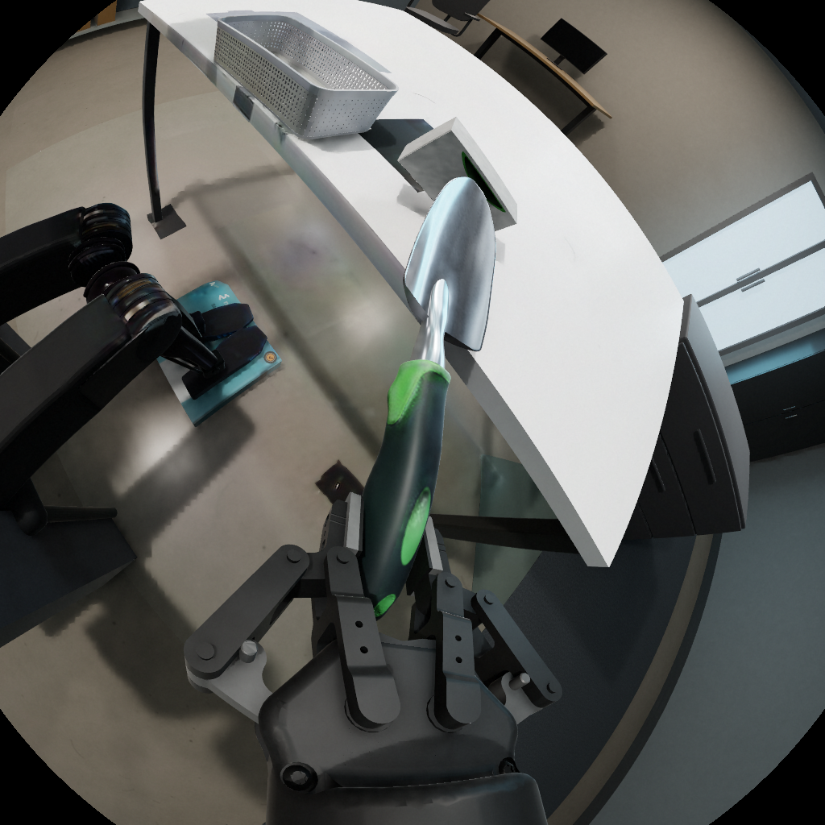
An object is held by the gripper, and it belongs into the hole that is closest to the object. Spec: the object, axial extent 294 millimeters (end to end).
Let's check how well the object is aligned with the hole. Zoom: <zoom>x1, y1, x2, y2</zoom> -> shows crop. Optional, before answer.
<zoom>330, 50, 640, 360</zoom>
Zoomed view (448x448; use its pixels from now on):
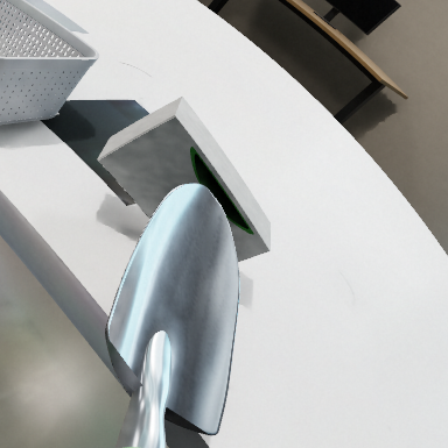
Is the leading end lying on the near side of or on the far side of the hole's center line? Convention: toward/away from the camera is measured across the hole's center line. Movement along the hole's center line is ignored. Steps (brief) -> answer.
Leading end at [213, 196], hole at [217, 194]
Gap along the axis ≈ 11.9 mm
Pushed straight in, it lands at [215, 186]
Its miss has a component of 8.3 px to the near side
Scale that way ≈ 1.5 px/mm
Offset = 8.3 / 1.5 = 5.5 mm
Answer: Near side
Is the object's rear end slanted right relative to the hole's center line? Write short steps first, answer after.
Leading end at [213, 196]
50 mm back along its center line: [195, 256]
If it were straight, that would be at [205, 247]
The difference has a component of 8.9 px left
At about 2.2 px/mm, that's 8.9 / 2.2 = 4.0 mm
Its rear end leans asin(4.0 / 50) = 5° that way, so its leading end points right
Answer: No
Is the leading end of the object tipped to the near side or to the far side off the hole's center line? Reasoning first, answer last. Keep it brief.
If it were straight, the object would be seen about 30° from end-on
It's seen about 38° from end-on
Its rear end leans 38 - 30 = 8° to the far side, so its leading end points to the near side
Answer: Near side
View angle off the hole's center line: 29°
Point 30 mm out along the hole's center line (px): [213, 222]
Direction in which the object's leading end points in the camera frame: [0.28, -0.93, 0.24]
